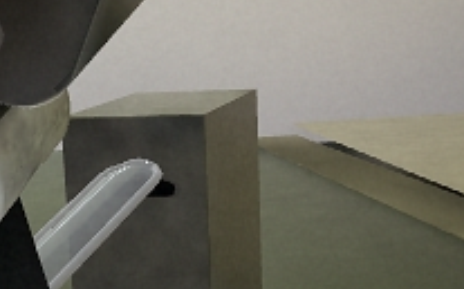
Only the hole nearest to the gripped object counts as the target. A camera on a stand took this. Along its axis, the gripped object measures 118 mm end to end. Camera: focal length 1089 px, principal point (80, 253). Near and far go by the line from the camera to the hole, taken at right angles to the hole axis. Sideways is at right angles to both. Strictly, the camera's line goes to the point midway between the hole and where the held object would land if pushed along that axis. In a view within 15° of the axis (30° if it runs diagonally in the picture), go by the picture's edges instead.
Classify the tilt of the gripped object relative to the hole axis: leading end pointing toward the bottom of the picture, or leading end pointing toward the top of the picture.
Up
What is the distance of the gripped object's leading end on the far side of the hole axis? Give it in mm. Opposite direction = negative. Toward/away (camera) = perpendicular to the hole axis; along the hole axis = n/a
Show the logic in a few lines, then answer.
Leading end at (141, 163), hole at (142, 187)
Gap along the axis ≈ 8.7 mm
Pushed straight in, it lands at (156, 154)
Its miss has a component of 28.8 px nearer to the camera
Scale that way ≈ 5.7 px/mm
Offset = 28.8 / 5.7 = 5.1 mm
So: -5.1
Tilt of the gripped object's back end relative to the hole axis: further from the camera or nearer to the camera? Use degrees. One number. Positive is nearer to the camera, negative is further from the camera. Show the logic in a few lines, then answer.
If it were straight, the gripped object would be seen about 19° from end-on
It's seen about 37° from end-on
Its back end leans 37 - 19 = 18° further from the camera, so its leading end points nearer to the camera
So: -18
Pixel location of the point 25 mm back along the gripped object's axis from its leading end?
(66, 239)
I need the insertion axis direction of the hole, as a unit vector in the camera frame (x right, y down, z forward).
[0.34, -0.23, 0.91]
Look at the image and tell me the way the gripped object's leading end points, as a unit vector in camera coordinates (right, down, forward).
[0.47, -0.49, 0.73]
